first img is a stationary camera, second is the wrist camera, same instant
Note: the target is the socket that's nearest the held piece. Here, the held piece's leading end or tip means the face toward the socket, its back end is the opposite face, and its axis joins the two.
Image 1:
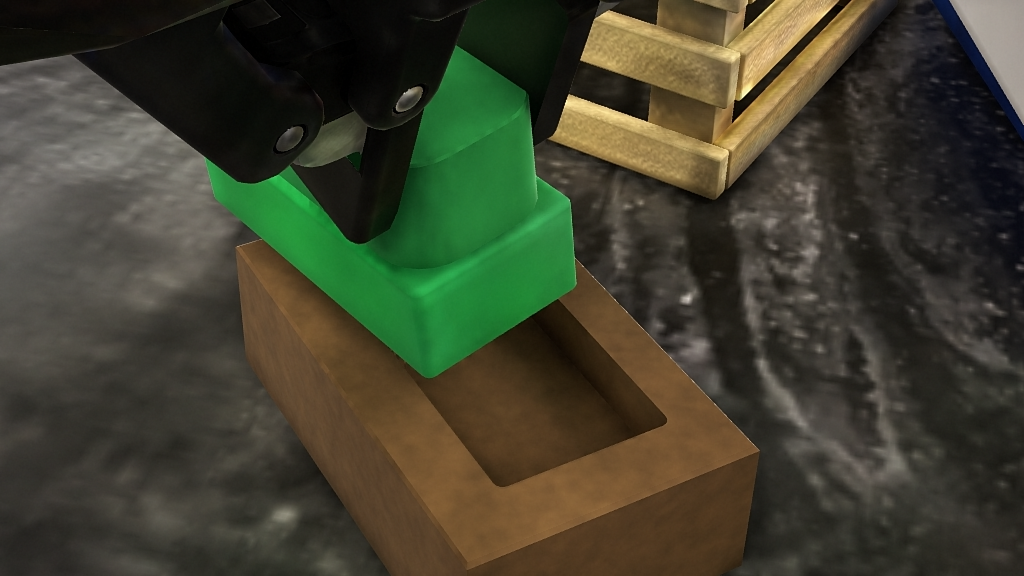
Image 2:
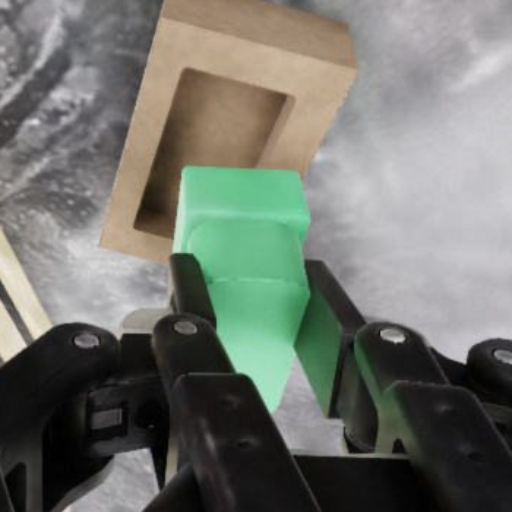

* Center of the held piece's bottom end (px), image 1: (388, 238)
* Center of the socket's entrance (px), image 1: (489, 339)
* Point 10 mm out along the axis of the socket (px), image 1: (490, 294)
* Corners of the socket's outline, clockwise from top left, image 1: (325, 265), (482, 216), (671, 422), (498, 489)
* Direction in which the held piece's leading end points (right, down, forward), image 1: [0.08, 0.73, 0.68]
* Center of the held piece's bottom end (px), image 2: (225, 249)
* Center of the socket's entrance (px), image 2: (206, 169)
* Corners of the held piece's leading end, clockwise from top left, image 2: (182, 165), (299, 170), (260, 318), (165, 313)
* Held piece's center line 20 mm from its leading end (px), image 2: (231, 301)
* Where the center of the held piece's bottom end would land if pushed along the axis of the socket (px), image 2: (227, 215)
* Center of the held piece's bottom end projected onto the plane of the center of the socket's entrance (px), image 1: (390, 309)
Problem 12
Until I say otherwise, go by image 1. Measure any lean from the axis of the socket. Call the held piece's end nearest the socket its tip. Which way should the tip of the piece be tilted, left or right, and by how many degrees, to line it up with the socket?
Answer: Left, 5.9 degrees
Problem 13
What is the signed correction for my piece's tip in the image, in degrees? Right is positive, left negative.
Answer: -5.9°
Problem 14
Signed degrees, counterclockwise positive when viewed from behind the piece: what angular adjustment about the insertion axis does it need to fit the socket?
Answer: -10.0
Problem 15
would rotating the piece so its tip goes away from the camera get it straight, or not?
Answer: no
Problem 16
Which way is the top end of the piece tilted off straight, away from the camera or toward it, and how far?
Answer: Toward the camera, 3.9 degrees
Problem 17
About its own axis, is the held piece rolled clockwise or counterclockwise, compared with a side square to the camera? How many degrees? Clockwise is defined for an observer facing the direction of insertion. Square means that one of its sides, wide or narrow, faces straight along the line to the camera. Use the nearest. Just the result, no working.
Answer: 30.4 degrees counterclockwise
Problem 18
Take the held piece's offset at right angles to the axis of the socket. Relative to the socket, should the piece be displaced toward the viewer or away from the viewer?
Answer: Toward the viewer
